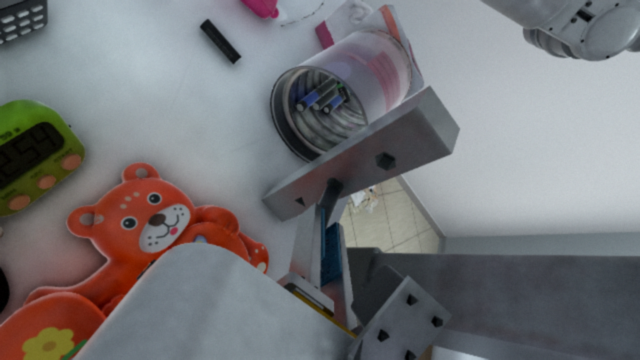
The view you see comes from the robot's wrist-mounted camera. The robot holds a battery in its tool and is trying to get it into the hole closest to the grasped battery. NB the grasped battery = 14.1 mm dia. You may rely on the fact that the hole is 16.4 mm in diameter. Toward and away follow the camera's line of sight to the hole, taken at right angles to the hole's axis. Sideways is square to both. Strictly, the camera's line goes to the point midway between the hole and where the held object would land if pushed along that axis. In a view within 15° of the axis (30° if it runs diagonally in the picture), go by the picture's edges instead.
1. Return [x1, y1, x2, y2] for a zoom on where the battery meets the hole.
[280, 150, 380, 250]
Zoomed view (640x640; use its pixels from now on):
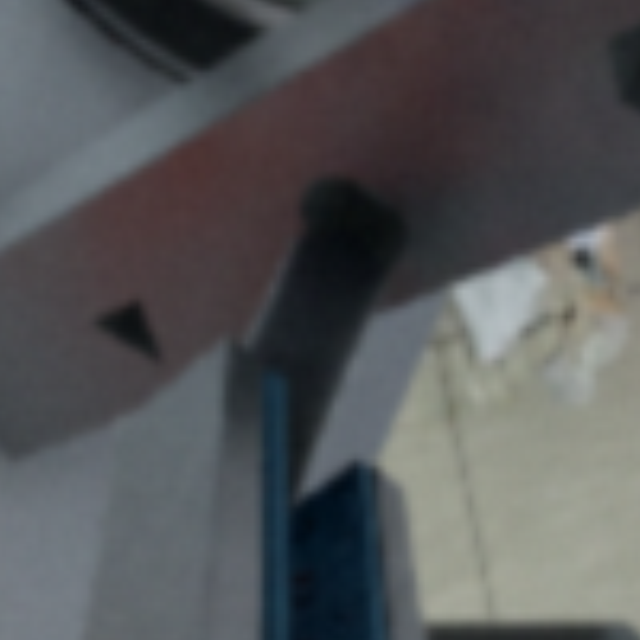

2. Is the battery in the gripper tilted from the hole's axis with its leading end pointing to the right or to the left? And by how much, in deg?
left, 9 degrees

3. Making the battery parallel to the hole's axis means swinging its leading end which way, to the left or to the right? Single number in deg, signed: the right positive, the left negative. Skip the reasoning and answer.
9
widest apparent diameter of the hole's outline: 122 px
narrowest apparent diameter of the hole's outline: 79 px
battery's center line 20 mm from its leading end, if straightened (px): (273, 350)

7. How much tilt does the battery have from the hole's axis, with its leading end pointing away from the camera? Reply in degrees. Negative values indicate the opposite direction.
-1
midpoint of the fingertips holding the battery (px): (262, 461)

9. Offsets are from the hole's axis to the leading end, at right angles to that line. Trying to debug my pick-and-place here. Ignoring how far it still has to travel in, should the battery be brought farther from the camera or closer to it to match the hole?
Closer

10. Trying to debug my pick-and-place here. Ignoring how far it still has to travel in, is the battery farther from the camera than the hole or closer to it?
Farther
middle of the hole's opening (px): (353, 225)
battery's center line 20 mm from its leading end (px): (294, 365)
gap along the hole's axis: 0.5 mm
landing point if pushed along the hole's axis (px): (345, 251)
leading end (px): (343, 254)
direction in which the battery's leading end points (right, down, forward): [0.35, -0.69, 0.63]
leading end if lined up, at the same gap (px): (351, 227)
